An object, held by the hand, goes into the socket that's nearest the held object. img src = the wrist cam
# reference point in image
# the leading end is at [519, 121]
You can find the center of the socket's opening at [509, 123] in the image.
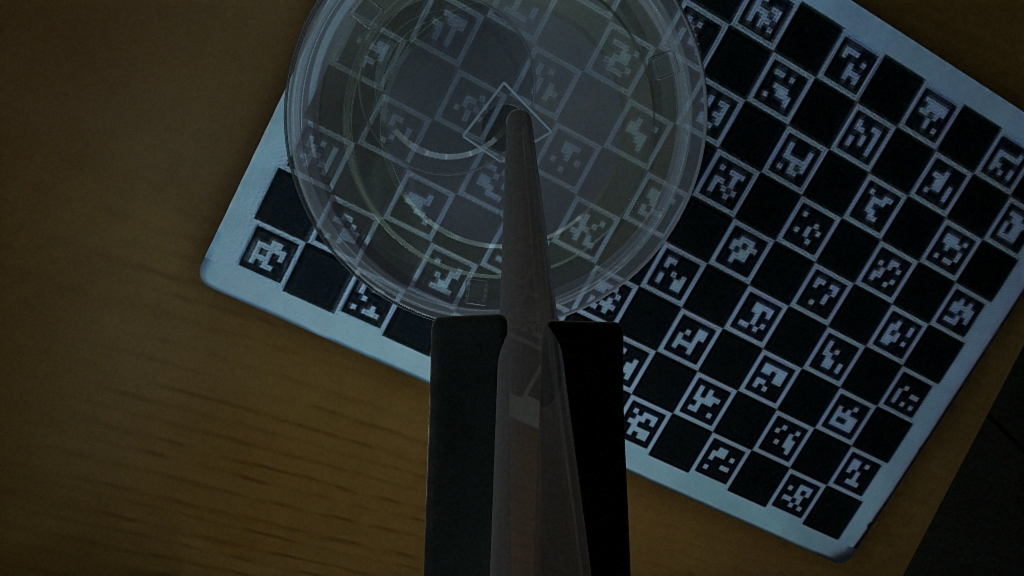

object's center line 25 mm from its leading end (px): [520, 139]
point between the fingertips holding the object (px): [525, 365]
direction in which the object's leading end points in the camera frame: [0.00, -0.31, 0.95]
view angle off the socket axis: 11°
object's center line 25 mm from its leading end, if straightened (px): [537, 137]
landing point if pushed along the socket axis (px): [517, 120]

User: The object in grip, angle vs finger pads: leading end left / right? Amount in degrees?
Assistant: 0°

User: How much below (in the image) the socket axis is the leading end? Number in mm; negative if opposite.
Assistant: -1

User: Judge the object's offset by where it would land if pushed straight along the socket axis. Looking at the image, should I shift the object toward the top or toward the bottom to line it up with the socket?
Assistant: Shift it toward the bottom of the image.

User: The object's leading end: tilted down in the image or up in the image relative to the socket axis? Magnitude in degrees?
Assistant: up, 1°
